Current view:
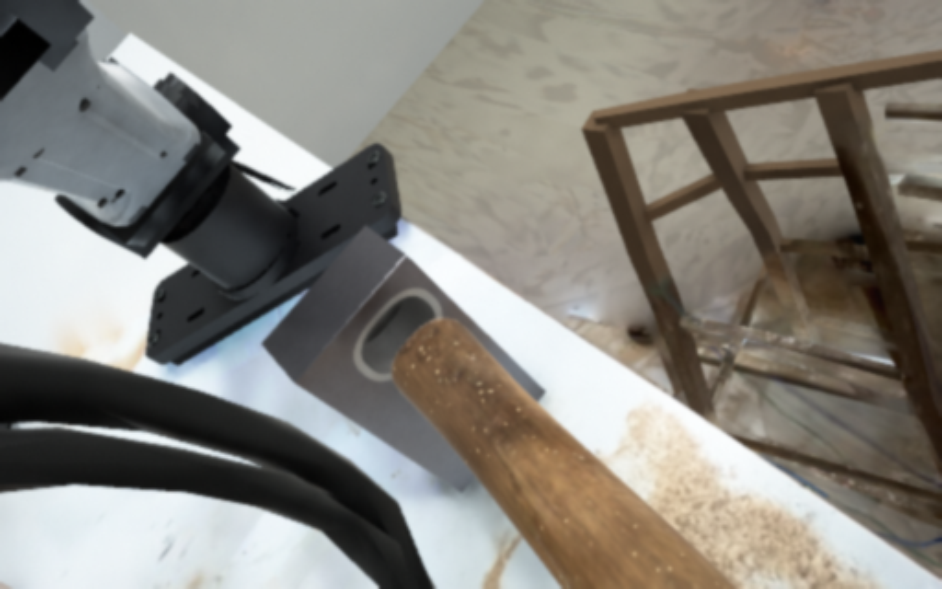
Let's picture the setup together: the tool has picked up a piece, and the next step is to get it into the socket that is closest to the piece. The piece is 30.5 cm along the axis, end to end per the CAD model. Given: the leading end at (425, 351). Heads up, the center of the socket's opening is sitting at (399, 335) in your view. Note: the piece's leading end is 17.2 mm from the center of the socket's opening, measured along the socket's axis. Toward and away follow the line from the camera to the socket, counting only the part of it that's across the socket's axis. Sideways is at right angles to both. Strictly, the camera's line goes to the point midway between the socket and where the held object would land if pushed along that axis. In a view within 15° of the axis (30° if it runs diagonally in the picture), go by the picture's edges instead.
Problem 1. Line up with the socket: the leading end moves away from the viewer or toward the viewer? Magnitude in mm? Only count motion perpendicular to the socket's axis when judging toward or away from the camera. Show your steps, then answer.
Leading end at (425, 351), socket at (399, 335)
Gap along the axis ≈ 17.2 mm
Pushed straight in, it lands at (400, 329)
Its miss has a component of 3.3 px toward the viewer
Scale that way ≈ 2.05 px/mm
Offset = 3.3 / 2.05 = 1.6 mm
Answer: 1.6 mm away
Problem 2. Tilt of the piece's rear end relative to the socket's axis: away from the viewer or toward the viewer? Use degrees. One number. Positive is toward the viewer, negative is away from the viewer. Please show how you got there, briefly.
Leading end at (425, 351)
50 mm back along its center line: (492, 424)
If it were straight, that would be at (512, 426)
The difference has a component of 14.6 px toward the viewer
At about 2.1 px/mm, that's 14.6 / 2.1 = 7.0 mm
Its rear end leans asin(7.0 / 50) = 8° that way, so its leading end points away from the viewer
Answer: 8
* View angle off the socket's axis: 42°
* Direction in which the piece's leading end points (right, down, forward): [-0.45, -0.38, 0.81]
